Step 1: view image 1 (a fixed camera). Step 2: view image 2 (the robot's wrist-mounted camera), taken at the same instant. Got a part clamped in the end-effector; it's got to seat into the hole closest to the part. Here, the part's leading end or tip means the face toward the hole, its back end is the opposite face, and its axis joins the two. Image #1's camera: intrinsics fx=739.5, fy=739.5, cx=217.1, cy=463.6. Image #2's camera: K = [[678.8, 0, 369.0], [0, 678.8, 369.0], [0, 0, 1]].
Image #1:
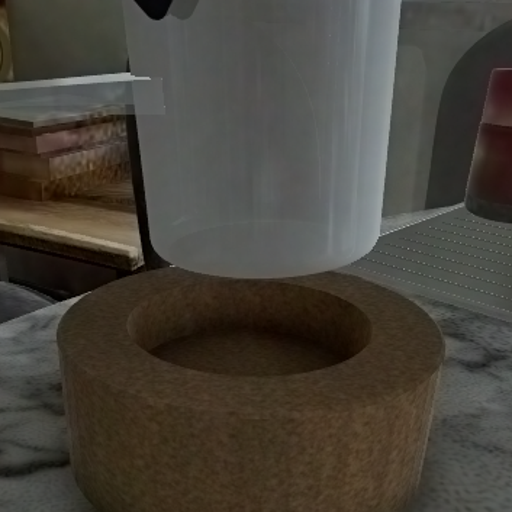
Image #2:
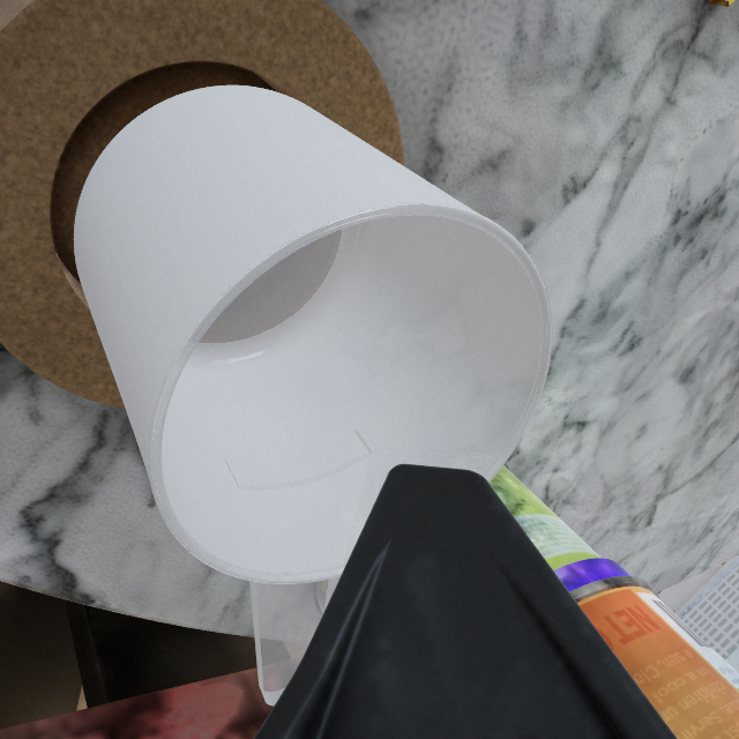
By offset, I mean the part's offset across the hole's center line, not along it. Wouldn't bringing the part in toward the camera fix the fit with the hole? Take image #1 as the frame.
Yes
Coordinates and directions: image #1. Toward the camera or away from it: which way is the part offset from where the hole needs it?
Away
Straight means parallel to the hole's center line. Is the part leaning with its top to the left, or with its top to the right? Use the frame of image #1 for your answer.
Top to the left
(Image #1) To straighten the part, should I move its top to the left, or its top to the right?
Top to the right
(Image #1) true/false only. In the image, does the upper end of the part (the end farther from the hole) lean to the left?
true
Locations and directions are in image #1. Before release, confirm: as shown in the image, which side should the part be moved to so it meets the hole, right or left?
Left
